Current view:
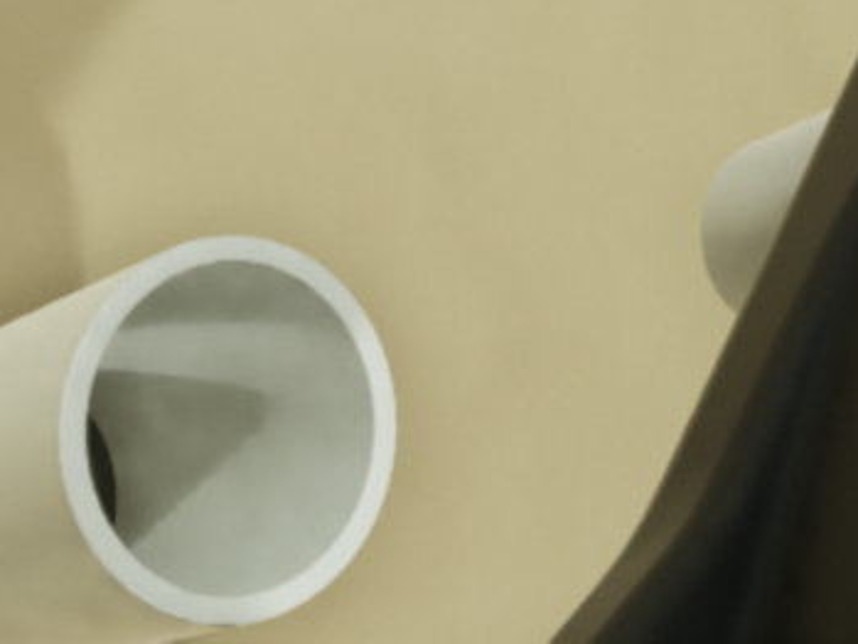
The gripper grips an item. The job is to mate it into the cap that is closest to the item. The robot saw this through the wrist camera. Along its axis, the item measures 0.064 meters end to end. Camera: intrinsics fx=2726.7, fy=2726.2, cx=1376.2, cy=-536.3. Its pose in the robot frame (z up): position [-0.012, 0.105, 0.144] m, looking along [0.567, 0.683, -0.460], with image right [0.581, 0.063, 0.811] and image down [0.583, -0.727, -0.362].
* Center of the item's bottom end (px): (756, 233)
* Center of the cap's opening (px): (237, 424)
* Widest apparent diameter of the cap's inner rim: 334 px
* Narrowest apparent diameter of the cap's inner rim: 284 px
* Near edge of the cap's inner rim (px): (91, 473)
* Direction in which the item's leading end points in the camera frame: [-0.83, 0.23, 0.50]
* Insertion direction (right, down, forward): [-0.81, 0.36, 0.46]
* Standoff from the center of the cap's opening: 22.2 mm
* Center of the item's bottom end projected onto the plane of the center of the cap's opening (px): (387, 354)
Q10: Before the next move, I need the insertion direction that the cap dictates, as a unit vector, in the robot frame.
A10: [0.00, 0.00, -1.00]
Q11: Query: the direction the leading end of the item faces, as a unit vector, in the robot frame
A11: [-0.07, 0.12, -0.99]
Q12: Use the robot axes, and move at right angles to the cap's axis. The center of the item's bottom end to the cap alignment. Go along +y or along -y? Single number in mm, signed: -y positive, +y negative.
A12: 5.3
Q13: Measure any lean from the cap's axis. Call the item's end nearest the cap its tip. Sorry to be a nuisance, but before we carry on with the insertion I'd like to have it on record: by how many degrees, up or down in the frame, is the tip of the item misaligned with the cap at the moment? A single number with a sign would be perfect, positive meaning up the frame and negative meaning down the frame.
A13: +8°
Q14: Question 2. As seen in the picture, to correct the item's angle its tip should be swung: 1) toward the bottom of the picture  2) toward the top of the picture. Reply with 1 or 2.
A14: 1
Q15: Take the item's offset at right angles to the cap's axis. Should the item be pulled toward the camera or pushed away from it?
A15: pulled
